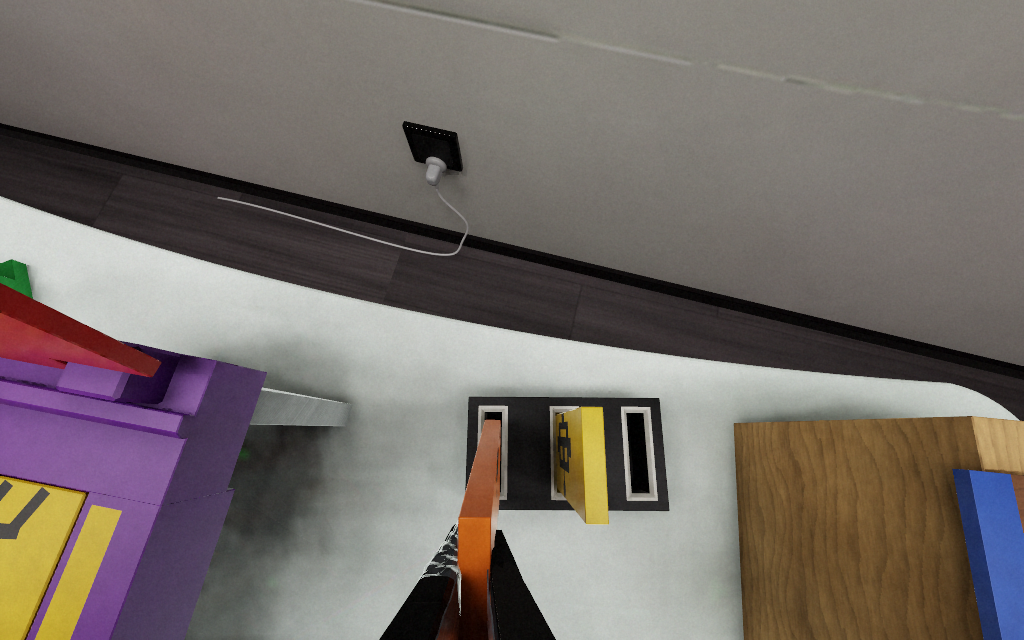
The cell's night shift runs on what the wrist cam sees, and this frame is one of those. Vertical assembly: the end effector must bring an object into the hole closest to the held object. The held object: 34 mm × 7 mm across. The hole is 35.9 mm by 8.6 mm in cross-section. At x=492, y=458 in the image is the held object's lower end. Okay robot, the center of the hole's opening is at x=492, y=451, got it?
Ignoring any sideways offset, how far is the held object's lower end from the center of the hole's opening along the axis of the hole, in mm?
Hard to tell when looking along the axis: probably 5 to 25 mm. A look from the side would settle it.
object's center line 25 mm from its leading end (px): x=489, y=479
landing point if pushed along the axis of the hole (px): x=493, y=457
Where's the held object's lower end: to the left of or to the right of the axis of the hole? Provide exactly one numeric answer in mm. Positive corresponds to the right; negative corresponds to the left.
0
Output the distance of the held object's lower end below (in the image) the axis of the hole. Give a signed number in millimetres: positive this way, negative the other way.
3
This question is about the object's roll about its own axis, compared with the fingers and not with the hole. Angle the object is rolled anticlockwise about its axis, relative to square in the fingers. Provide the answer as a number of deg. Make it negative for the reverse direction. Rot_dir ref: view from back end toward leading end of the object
-1
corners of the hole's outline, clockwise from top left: x=482, y=409, x=504, y=409, x=503, y=495, x=479, y=495
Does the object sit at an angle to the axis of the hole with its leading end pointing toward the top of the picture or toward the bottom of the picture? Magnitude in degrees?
up, 14 degrees
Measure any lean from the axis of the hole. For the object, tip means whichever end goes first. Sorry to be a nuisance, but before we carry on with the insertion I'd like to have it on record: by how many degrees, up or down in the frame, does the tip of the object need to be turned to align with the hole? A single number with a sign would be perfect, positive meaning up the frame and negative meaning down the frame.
-14°
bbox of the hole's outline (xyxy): [479, 409, 504, 495]
